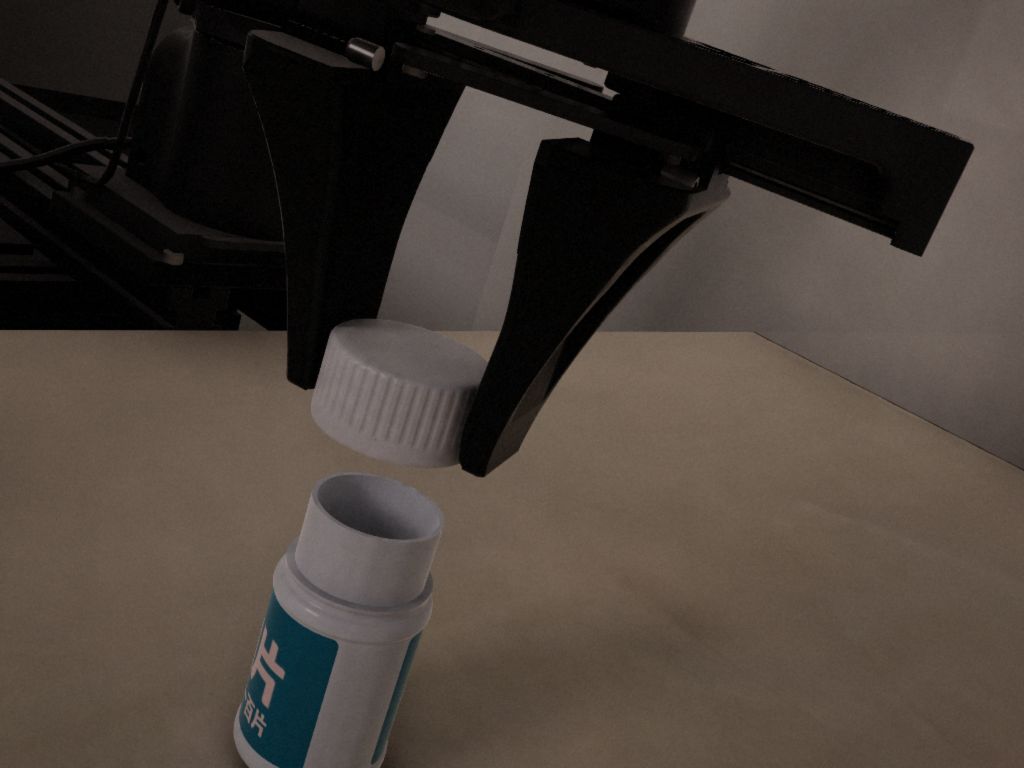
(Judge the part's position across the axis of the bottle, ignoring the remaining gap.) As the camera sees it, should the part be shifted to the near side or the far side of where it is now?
the far side
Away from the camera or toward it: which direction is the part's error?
Toward the camera.
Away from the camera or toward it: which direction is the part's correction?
Away from the camera.
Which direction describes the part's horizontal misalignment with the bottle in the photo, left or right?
Left
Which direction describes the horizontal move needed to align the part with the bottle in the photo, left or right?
Right
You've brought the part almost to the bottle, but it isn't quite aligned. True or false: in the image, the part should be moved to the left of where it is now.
False
